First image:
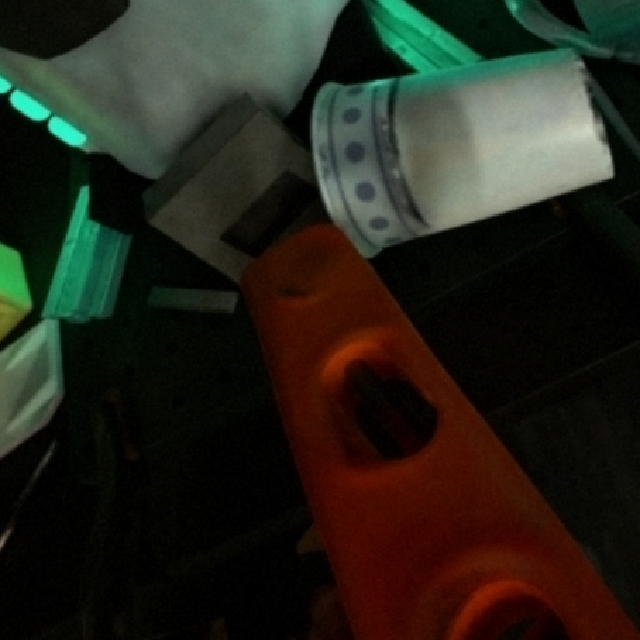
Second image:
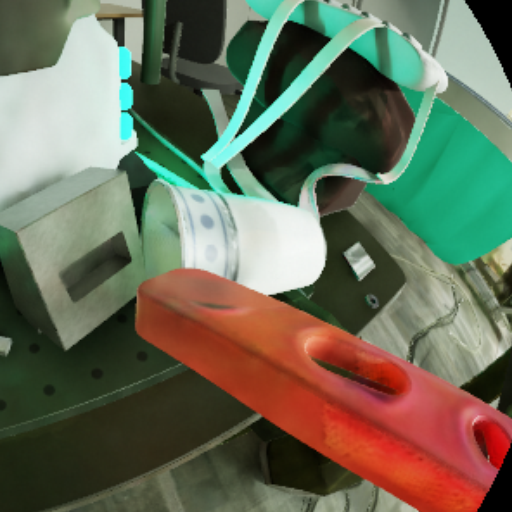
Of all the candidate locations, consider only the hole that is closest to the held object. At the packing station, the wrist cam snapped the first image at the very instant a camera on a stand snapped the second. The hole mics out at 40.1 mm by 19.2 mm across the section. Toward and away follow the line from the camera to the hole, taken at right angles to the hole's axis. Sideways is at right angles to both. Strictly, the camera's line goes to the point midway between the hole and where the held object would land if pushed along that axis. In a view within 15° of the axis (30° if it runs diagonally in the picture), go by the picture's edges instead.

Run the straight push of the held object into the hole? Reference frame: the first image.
No. Roll the held object 19° counterclockwise, as seen from its tail end. Move the held object 0.5 mm farther from the camera. Then slide it straight in.
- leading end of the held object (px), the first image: (295, 256)
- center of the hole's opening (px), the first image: (271, 214)
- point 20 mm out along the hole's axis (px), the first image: (284, 238)
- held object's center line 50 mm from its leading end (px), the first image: (344, 351)
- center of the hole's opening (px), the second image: (98, 266)
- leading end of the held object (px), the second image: (158, 293)
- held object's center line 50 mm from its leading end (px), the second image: (275, 354)
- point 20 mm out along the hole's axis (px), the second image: (130, 281)
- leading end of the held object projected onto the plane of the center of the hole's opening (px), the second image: (99, 265)
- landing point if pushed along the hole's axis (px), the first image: (271, 213)
